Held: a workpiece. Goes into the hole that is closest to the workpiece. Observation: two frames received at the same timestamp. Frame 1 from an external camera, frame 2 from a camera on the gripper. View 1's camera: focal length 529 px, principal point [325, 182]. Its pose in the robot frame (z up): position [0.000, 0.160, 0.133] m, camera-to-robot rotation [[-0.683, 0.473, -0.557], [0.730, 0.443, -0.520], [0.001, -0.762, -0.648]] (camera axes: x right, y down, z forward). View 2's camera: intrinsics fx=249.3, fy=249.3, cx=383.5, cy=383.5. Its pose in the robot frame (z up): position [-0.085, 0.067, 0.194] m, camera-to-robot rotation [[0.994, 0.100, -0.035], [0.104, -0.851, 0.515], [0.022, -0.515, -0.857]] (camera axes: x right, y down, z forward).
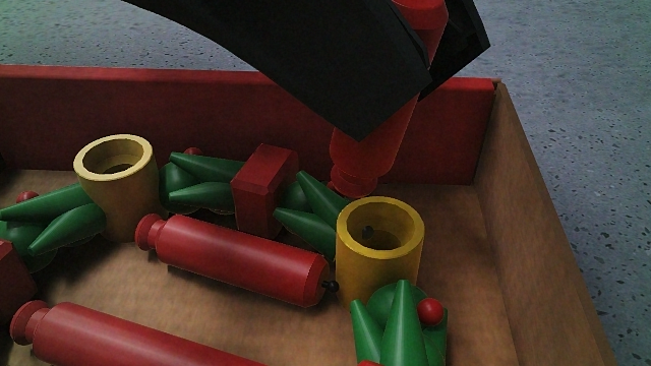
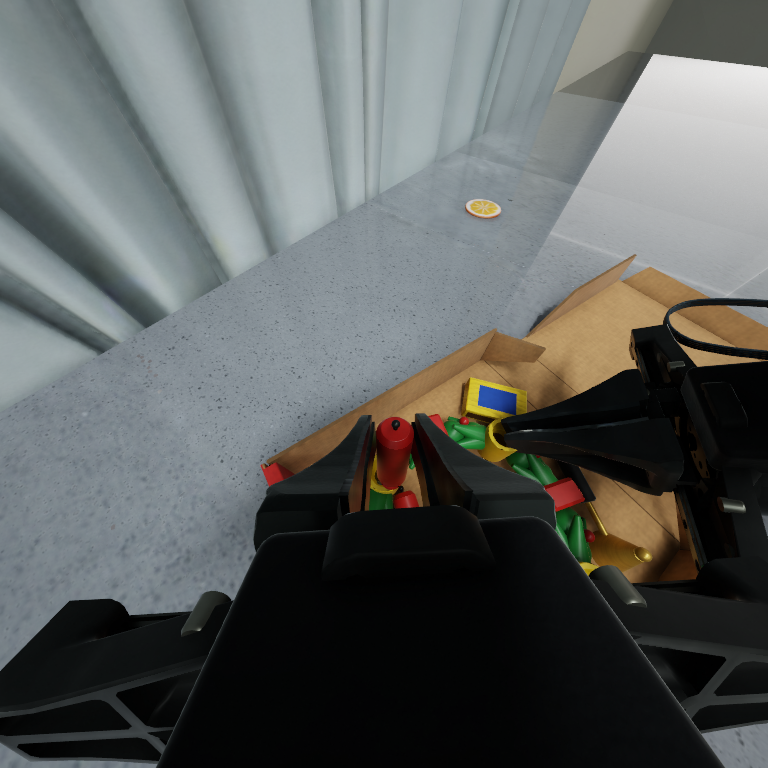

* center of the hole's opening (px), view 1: [380, 224]
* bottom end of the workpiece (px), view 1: [352, 182]
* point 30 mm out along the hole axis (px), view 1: [389, 134]
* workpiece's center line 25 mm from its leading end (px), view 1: [375, 107]
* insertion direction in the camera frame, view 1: [0.00, 0.76, 0.65]
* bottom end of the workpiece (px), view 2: [391, 480]
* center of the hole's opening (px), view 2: [384, 471]
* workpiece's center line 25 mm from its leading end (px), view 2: [392, 459]
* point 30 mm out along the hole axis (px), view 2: [385, 459]
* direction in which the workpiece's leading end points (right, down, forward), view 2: [-0.01, 0.68, 0.73]
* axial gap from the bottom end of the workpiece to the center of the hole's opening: 13.7 mm
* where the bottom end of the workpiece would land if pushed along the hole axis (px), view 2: [389, 484]
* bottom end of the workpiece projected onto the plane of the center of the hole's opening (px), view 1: [350, 220]

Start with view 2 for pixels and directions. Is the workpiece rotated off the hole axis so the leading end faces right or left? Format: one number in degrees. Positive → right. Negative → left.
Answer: 0

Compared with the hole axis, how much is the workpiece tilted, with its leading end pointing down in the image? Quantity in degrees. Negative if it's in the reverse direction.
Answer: 12

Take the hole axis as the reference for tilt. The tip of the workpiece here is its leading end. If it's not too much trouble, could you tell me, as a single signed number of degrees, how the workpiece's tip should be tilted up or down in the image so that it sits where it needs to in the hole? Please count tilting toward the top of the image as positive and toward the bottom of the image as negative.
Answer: +12°

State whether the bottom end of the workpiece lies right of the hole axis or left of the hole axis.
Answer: right

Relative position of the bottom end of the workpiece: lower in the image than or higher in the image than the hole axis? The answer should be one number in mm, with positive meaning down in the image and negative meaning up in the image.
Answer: 7.6

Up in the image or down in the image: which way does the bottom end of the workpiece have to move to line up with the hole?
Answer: up

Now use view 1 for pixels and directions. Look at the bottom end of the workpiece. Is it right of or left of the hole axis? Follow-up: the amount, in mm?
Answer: left, 8.2 mm

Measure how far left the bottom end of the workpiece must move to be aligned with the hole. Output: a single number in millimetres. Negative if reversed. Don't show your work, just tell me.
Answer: -8.2
